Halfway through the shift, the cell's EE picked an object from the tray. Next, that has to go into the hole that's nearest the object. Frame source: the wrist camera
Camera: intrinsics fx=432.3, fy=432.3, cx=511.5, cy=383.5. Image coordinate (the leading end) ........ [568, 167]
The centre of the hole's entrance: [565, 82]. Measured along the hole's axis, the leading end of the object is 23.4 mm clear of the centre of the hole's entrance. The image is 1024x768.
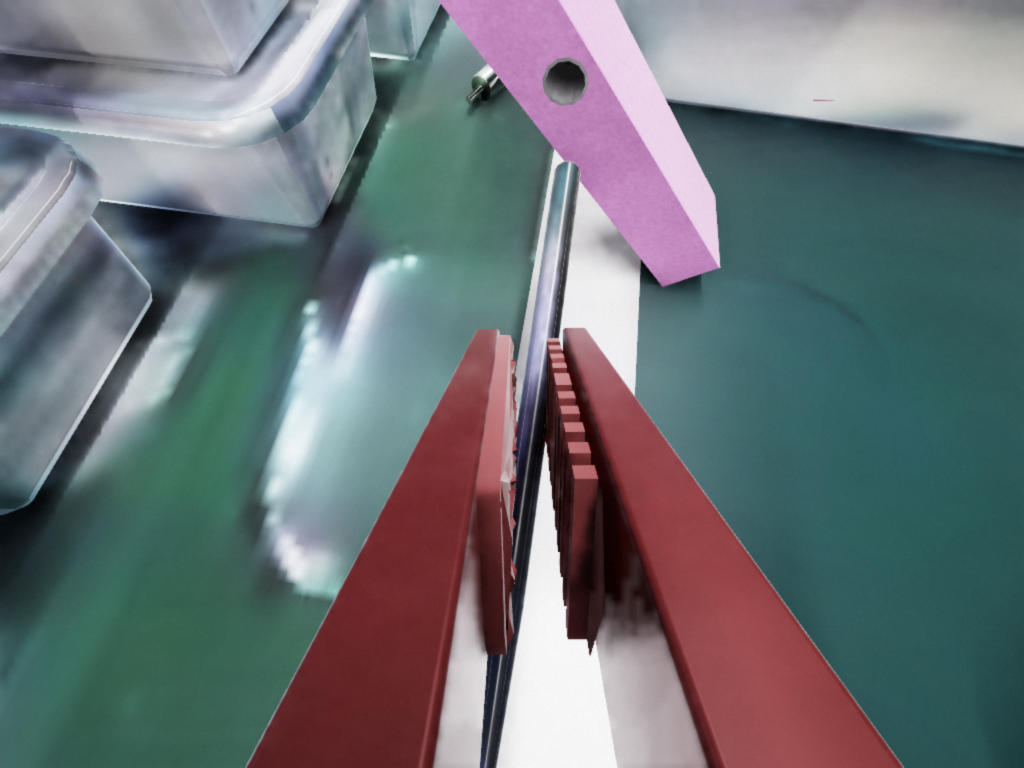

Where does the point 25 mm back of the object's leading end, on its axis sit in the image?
[553, 272]

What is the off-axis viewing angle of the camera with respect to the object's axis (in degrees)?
50

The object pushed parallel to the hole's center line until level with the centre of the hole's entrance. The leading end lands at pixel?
[577, 99]

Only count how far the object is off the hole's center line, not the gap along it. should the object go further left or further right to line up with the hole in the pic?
further left

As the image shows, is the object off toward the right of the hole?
Yes

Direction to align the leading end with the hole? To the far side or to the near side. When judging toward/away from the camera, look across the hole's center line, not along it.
near side

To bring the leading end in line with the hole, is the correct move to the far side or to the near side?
near side

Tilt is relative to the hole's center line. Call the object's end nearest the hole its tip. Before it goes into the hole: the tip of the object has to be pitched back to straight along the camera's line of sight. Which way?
Away from the lens

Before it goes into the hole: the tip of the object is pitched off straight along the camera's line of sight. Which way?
Toward the lens

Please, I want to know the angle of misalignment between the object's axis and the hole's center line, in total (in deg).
12
